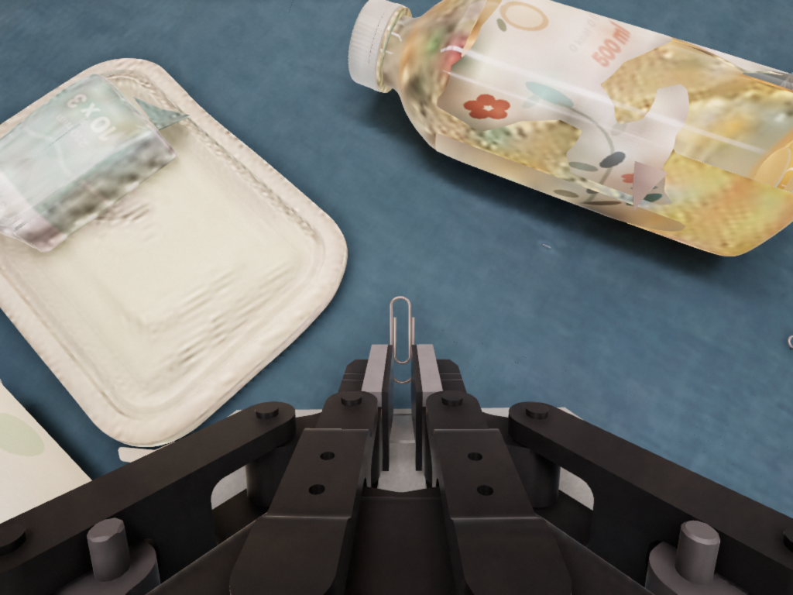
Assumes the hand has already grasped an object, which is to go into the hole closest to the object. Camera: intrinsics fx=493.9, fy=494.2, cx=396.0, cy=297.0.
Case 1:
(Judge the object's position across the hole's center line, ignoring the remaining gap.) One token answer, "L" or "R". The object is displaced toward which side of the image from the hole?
R
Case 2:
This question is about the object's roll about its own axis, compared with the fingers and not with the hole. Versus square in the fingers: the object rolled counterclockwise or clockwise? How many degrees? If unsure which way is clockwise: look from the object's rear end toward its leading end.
0 degrees
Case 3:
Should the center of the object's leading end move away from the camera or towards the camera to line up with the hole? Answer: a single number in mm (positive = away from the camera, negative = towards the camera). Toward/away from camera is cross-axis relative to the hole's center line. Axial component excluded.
-1.6
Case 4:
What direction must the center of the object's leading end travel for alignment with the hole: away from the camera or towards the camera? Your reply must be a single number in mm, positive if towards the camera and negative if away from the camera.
1.6
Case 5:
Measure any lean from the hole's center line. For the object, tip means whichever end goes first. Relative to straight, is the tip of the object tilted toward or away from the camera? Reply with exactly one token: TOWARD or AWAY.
AWAY
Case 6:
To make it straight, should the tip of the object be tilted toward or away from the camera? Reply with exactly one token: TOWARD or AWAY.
TOWARD
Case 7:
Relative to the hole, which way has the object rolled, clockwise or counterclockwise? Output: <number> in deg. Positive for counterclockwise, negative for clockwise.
-1
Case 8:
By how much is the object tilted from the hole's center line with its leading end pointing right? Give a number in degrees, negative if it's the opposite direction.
0
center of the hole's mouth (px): (397, 414)
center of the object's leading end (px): (402, 384)
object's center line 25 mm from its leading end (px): (402, 307)
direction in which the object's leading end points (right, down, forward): [0.01, 0.99, 0.14]
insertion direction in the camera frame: [0.01, 1.00, 0.01]
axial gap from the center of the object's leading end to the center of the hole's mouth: 9.5 mm
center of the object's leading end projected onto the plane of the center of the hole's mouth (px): (402, 413)
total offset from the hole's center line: 2.3 mm
